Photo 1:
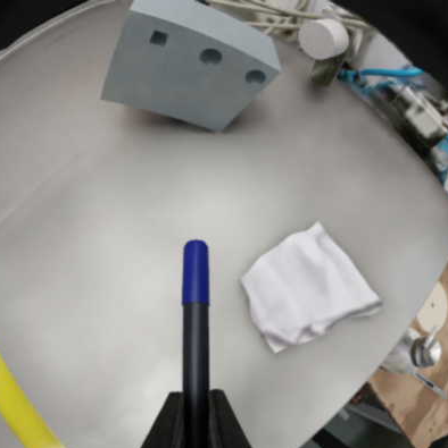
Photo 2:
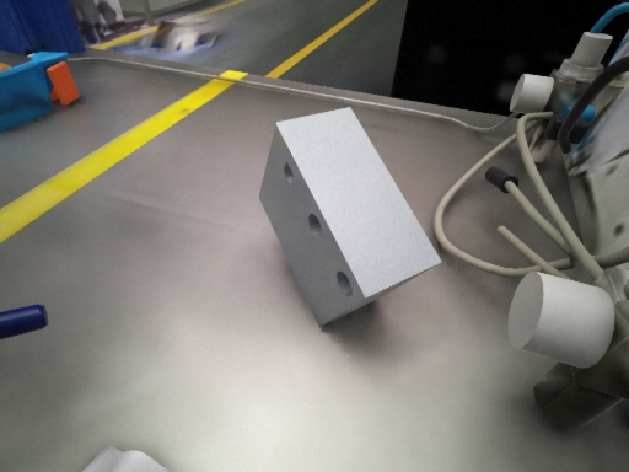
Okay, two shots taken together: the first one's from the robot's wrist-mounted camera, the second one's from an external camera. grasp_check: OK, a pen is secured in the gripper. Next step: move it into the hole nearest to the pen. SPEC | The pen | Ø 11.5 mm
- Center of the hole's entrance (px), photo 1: [210, 57]
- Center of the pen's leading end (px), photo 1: [196, 244]
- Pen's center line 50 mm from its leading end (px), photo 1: [195, 359]
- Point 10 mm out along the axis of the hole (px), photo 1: [210, 64]
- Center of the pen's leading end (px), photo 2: [45, 315]
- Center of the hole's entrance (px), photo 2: [315, 226]
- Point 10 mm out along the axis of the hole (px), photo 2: [299, 231]
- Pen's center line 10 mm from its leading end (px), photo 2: [16, 321]
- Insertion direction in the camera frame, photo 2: [0.87, -0.31, 0.39]
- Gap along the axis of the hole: 134 mm
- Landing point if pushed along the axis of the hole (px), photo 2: [309, 224]
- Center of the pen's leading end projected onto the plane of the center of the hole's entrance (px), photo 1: [200, 60]

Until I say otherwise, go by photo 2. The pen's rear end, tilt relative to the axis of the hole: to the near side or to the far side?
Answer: Near side

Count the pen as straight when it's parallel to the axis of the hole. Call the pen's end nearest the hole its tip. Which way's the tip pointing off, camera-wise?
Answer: Away from the camera.

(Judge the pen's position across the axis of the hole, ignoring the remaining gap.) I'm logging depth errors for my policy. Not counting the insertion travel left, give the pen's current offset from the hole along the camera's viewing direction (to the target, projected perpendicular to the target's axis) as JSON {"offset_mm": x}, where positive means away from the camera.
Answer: {"offset_mm": 7}

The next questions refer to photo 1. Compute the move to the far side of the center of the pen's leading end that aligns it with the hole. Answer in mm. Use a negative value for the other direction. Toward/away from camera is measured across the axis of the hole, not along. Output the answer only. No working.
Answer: -3

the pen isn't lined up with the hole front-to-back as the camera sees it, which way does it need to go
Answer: forward, toward the camera
